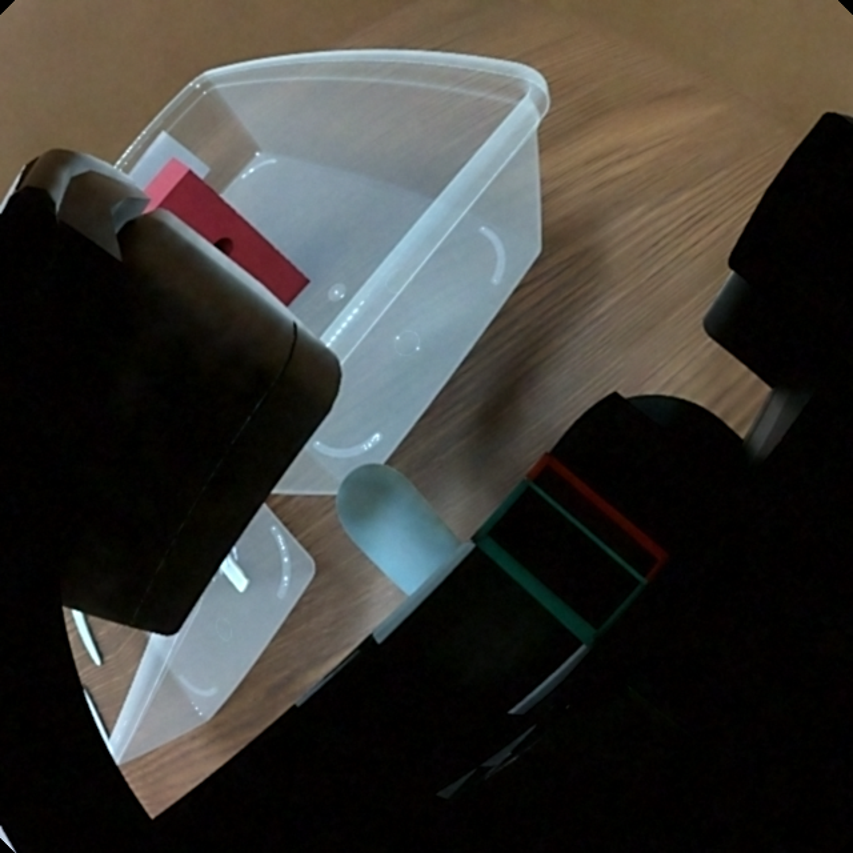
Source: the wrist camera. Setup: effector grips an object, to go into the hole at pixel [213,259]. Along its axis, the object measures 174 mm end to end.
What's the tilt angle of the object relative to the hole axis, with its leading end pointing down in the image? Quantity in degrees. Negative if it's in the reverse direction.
-5.9
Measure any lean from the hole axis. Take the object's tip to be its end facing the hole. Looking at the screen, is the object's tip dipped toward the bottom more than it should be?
No
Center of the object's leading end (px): [348, 474]
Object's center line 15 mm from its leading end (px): [384, 515]
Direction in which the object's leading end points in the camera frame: [-0.68, -0.68, 0.27]
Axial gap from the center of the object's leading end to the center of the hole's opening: 140.6 mm
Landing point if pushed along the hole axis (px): [185, 265]
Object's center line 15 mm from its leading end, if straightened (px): [383, 514]
